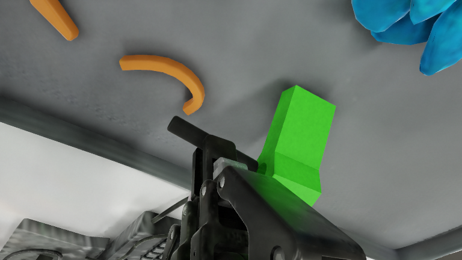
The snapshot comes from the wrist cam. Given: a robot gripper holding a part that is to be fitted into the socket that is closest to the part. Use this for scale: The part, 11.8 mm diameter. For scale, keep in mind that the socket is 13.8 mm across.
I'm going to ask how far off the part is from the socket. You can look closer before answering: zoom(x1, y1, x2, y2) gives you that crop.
zoom(210, 120, 310, 220)
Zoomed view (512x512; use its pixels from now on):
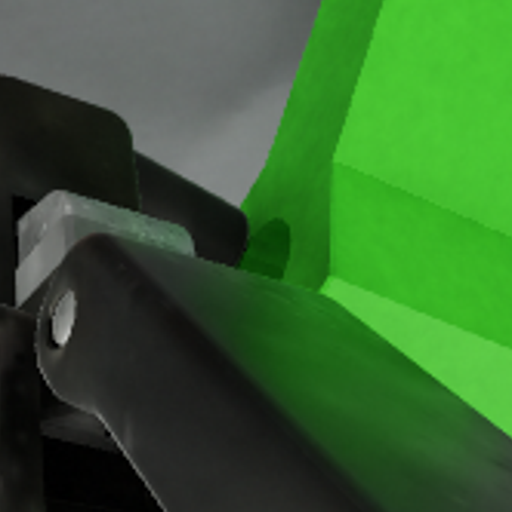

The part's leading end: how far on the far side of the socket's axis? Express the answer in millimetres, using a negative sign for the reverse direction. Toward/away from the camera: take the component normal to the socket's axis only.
+6.5

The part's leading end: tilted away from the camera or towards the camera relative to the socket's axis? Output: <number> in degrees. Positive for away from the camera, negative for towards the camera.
-2

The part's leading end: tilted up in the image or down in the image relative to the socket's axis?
Down

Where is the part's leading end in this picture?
(230, 251)

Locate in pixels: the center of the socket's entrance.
(262, 265)

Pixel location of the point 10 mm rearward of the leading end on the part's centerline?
(171, 219)

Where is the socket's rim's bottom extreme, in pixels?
(244, 314)

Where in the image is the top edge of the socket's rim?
(281, 217)

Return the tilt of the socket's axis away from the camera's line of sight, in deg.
65

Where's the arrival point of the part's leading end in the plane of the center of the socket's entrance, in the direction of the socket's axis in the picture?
(244, 257)

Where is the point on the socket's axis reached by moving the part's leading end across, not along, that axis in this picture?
(248, 260)

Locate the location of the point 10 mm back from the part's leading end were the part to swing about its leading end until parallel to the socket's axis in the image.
(168, 226)
